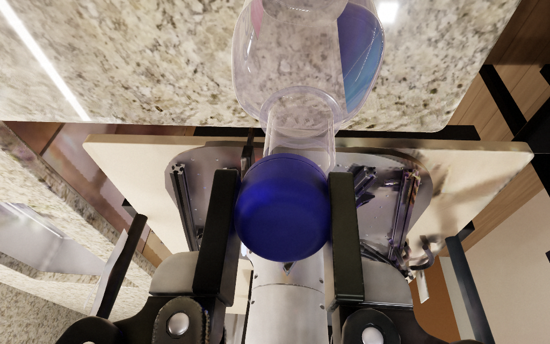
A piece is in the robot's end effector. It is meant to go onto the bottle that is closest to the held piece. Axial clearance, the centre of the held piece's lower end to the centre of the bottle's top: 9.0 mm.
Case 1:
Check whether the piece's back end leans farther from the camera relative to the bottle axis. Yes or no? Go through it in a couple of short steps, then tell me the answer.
If it were straight, the piece would be seen about 57° from end-on
It's seen about 32° from end-on
Its back end leans 57 - 32 = 25° closer to the camera, so its leading end points farther from the camera
=> No
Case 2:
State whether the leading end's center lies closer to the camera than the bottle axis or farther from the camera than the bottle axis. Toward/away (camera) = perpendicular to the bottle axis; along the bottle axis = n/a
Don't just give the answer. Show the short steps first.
Leading end at (285, 192), bottle at (298, 162)
Gap along the axis ≈ 9.0 mm
Pushed straight on, it lands at (286, 172)
Its miss has a component of 10.5 px farther from the camera
Scale that way ≈ 1.73 px/mm
Offset = 10.5 / 1.73 = 6.1 mm
=> Farther
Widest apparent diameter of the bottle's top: 73 px
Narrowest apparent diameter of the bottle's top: 46 px
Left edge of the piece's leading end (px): (241, 190)
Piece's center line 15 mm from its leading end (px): (283, 219)
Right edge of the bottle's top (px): (335, 163)
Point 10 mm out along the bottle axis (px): (298, 186)
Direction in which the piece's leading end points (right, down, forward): [0.08, -0.46, 0.88]
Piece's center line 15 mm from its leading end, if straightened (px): (282, 233)
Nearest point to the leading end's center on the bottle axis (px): (298, 183)
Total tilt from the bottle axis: 26 degrees
